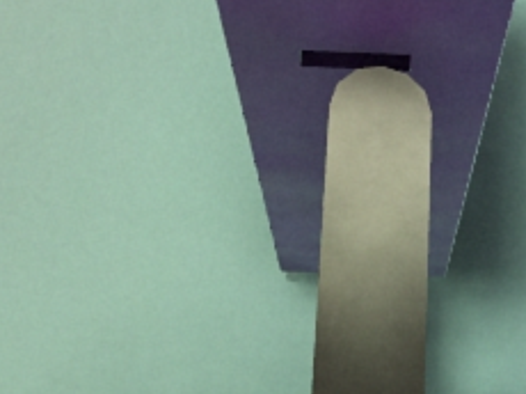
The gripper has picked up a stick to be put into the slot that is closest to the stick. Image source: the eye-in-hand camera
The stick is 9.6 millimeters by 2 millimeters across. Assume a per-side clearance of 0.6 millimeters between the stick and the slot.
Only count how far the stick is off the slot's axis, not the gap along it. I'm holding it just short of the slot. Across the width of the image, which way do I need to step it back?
To the left.
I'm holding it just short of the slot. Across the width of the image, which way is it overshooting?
To the right.
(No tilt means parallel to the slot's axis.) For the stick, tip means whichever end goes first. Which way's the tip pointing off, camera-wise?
Away from the camera.
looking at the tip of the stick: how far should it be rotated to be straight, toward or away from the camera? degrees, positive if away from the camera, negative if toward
-10°
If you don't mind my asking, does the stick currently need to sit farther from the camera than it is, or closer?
farther
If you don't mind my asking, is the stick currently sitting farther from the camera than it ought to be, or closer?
closer
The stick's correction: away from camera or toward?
Away from the camera.
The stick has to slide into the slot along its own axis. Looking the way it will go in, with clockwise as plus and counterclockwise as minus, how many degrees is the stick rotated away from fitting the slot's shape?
+5°
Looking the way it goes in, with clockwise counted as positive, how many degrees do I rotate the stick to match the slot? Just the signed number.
-5
